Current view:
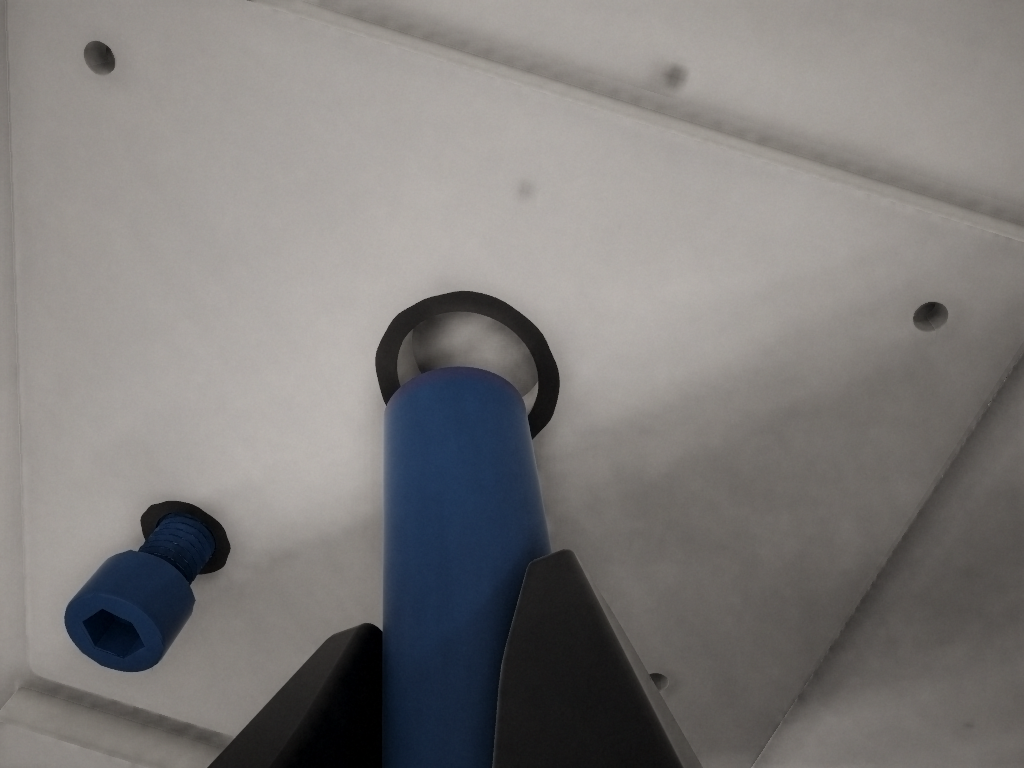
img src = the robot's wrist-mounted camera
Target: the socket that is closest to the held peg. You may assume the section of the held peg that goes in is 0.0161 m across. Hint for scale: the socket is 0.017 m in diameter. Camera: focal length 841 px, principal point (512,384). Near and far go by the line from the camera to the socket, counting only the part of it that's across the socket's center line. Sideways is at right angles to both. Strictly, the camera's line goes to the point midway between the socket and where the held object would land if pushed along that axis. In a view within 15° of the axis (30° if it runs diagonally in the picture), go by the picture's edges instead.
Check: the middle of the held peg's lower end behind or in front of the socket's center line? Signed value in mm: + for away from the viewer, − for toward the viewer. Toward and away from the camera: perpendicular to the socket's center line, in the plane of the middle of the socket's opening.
2

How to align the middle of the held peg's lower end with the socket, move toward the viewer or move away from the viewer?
Toward

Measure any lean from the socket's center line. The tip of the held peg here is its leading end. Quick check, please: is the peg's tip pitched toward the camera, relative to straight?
Yes

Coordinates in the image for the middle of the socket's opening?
(466,378)

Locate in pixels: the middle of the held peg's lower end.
(455,417)

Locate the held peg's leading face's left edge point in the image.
(385,405)

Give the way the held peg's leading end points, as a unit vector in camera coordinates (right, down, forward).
[-0.12, -0.66, 0.74]

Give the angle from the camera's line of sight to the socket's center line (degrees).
30°

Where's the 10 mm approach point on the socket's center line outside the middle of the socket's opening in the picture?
(448,422)

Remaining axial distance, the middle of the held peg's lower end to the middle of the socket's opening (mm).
6 mm

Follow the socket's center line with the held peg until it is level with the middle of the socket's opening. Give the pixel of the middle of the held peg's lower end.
(465,392)
